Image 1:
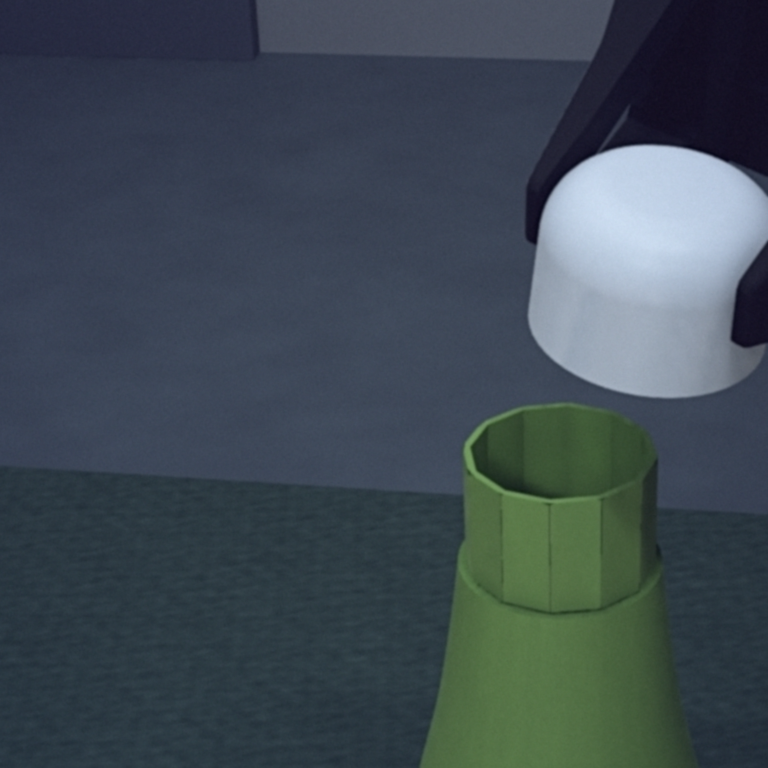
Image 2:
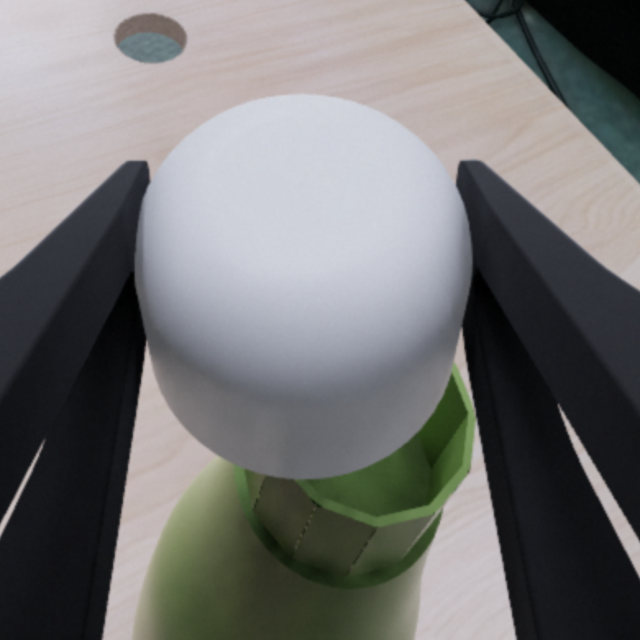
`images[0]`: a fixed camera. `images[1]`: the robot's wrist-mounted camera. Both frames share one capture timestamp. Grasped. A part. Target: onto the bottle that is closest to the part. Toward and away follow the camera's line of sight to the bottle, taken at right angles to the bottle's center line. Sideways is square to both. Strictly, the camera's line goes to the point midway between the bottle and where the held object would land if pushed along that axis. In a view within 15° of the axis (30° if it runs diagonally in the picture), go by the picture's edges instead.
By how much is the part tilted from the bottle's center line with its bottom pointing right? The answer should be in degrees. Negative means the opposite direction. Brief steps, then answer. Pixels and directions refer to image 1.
Bottom at (646,327)
30 mm back along its center line: (669,185)
If it were straight, that would be at (648,176)
The difference has a component of 20.2 px right
At about 5.76 px/mm, that's 20.2 / 5.76 = 3.5 mm
Its top leans asin(3.5 / 30) = 7° that way, so its bottom points left
Answer: -7
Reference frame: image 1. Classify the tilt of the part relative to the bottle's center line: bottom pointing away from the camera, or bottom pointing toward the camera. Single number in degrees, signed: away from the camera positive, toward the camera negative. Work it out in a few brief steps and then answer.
If it were straight, the part would be seen about 62° from end-on
It's seen about 56° from end-on
Its top leans 62 - 56 = 6° toward the camera, so its bottom points away from the camera
Answer: +6
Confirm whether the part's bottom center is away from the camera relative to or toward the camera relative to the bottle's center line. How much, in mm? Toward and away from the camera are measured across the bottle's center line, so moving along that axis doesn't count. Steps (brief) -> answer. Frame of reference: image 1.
Image 1: bottom at (646,327), bottle at (559,451)
Image 2: bottom at (301,320), bottle at (369,404)
Let g be the gap along the axis, d the offset away from image 1's camera, and s the offset to the right in image 1
s ≈ 16.0 mm
In image 1 it looks 22.6 mm out along the axis: 0.86 g + 0.52 d - 0.01 s = 22.6
In image 2 it looks -13.5 mm across the axis (right is positive): 0.89 d - 0.45 s = -13.5
Solving: g = 30.7 mm, d = -7.1 mm
Answer: 7.1 mm toward
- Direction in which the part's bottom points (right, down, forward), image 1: [-0.06, 0.81, 0.59]
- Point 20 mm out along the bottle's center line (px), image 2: (397,346)
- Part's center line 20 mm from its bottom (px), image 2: (304,235)
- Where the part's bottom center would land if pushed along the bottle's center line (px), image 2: (269,415)
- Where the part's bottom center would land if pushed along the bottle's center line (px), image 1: (643,471)
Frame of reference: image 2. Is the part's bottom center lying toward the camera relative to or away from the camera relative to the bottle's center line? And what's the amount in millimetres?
9.8 mm toward
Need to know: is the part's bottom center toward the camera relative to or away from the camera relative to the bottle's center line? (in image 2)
Toward
